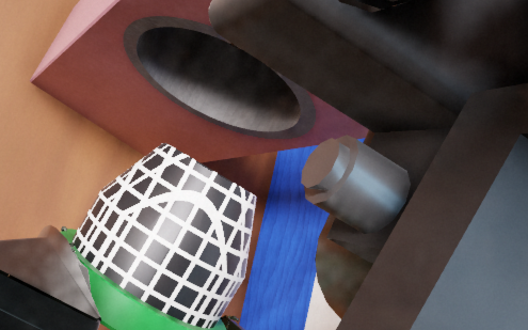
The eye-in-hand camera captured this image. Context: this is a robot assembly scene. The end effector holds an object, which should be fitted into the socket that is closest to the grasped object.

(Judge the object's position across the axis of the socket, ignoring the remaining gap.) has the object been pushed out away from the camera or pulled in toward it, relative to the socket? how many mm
pulled in toward the camera, 6 mm

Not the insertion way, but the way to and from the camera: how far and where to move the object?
6 mm farther from the camera

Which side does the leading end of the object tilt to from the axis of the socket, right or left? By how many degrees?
Right, 4°

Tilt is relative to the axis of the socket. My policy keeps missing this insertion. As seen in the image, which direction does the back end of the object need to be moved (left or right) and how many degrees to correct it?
Right, 4 degrees

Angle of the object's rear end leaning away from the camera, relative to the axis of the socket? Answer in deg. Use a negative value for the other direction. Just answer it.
17

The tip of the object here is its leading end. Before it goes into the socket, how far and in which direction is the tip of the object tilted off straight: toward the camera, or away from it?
17° toward the camera

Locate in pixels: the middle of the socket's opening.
(215, 83)

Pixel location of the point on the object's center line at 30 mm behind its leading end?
(144, 279)

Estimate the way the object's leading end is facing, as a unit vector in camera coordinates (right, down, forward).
[0.51, -0.86, -0.06]

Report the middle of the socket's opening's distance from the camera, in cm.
15.8 cm

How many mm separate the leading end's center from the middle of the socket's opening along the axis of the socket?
22 mm

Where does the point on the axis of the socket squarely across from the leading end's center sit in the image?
(175, 159)

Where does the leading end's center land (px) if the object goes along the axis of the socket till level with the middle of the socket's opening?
(249, 89)

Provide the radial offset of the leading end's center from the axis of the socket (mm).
10 mm
